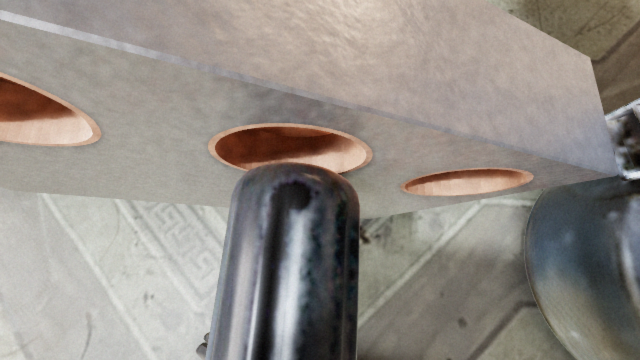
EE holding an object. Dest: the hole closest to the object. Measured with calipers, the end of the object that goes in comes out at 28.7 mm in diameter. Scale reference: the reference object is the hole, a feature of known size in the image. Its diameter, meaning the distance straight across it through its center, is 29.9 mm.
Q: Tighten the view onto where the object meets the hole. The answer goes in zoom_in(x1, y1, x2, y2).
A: zoom_in(120, 10, 470, 360)
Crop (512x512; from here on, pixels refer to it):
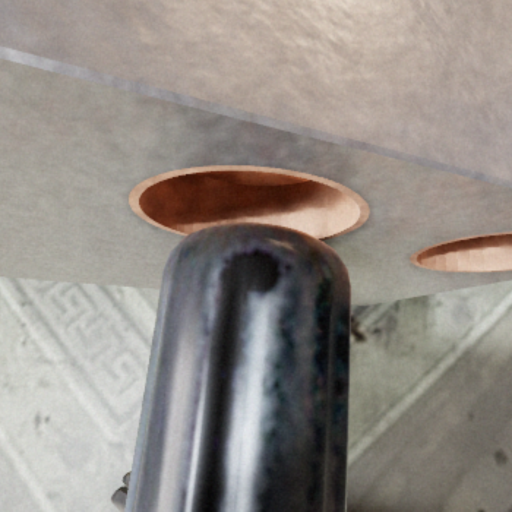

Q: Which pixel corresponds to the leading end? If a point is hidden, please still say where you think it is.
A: [262, 241]

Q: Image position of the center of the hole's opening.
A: [251, 216]

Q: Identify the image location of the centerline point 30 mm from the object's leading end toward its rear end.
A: [240, 444]

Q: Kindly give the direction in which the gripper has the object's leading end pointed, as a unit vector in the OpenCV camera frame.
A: [0.08, -0.95, 0.29]

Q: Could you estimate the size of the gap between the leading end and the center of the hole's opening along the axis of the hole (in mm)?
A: 1.2 mm

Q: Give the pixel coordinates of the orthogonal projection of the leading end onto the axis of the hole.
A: [251, 224]

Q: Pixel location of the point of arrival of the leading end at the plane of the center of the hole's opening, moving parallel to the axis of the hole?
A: [262, 234]

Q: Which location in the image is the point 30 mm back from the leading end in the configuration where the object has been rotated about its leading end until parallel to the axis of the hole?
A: [255, 443]

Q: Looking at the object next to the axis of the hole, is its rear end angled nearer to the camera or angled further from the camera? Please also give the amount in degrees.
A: Nearer, 2.1°

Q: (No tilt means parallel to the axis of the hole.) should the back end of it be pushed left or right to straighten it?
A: right

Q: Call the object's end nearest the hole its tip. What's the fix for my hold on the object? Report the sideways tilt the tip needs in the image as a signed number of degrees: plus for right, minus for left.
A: -3.8°

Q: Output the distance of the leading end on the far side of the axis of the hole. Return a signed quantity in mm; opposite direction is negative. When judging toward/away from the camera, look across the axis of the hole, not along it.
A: 8.8

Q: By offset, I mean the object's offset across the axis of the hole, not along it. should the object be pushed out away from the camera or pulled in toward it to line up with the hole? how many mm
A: pulled in toward the camera, 8.8 mm
